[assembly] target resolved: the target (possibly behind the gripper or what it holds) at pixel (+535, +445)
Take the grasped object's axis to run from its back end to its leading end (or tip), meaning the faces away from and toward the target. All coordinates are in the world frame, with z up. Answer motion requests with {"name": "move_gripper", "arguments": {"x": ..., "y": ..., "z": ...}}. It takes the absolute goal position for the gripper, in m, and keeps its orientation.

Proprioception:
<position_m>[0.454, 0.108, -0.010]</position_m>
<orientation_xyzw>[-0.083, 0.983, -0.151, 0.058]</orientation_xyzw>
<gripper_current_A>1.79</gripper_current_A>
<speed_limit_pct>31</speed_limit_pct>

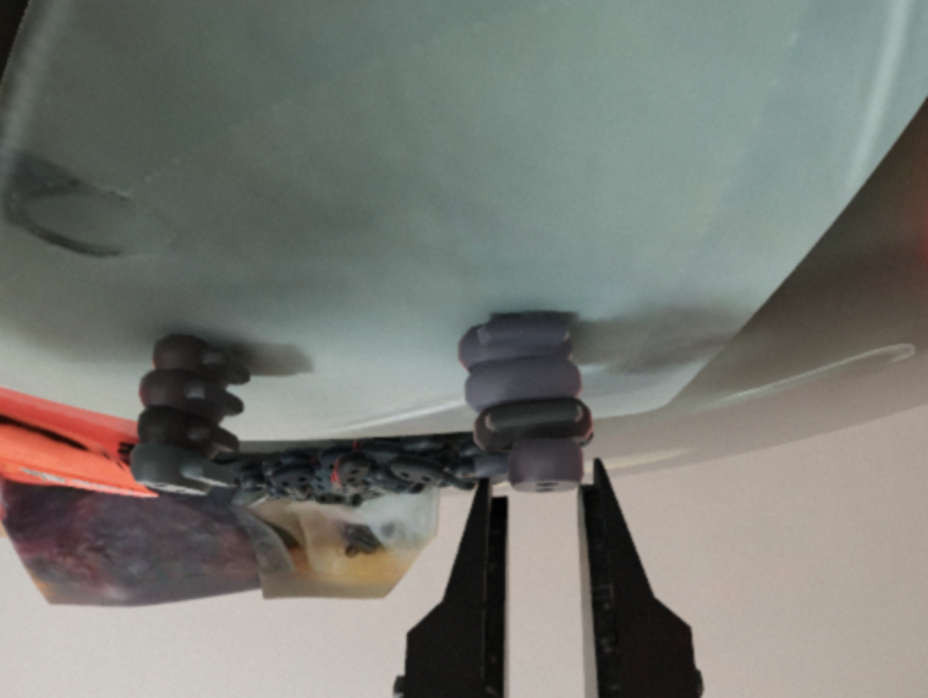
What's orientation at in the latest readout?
[-0.083, 0.983, -0.151, 0.058]
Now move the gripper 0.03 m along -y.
{"name": "move_gripper", "arguments": {"x": 0.454, "y": 0.078, "z": -0.010}}
